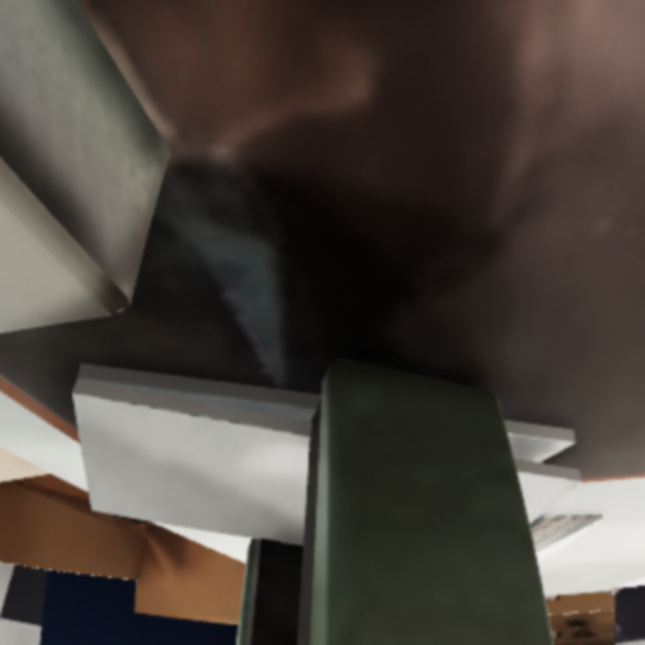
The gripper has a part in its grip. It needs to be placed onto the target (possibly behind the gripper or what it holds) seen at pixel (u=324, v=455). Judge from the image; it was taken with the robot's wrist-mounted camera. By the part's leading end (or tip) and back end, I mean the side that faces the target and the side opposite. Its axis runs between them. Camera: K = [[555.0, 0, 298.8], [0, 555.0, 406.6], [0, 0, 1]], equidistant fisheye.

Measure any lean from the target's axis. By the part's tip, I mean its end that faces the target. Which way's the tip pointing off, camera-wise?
Away from the camera.
